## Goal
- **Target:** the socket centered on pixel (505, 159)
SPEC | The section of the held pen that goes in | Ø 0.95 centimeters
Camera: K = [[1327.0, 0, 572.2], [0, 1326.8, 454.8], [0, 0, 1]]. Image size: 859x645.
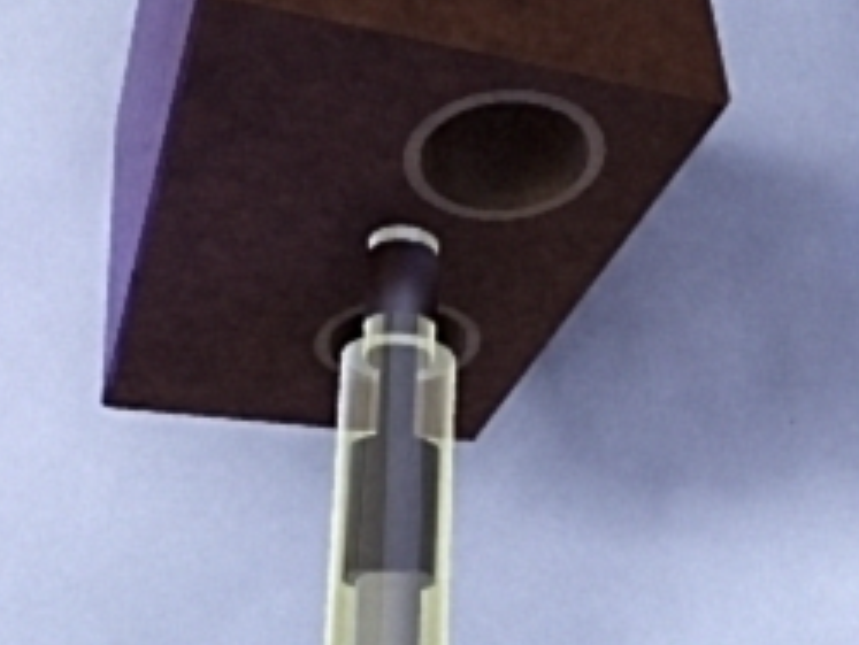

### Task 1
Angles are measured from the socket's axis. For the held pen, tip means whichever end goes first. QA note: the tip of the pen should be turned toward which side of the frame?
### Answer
Left

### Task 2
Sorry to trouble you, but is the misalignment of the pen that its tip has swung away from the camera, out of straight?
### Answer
No

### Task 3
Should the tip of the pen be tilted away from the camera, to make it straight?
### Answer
Yes

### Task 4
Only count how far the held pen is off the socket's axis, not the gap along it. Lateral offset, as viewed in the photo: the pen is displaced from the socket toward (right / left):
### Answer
Left

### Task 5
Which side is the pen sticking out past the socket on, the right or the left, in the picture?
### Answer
left

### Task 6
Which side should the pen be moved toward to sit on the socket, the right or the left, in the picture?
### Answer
right

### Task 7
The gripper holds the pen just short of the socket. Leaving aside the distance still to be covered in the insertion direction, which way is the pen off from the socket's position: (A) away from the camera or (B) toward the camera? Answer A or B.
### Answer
A

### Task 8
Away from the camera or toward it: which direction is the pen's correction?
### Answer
Toward the camera.
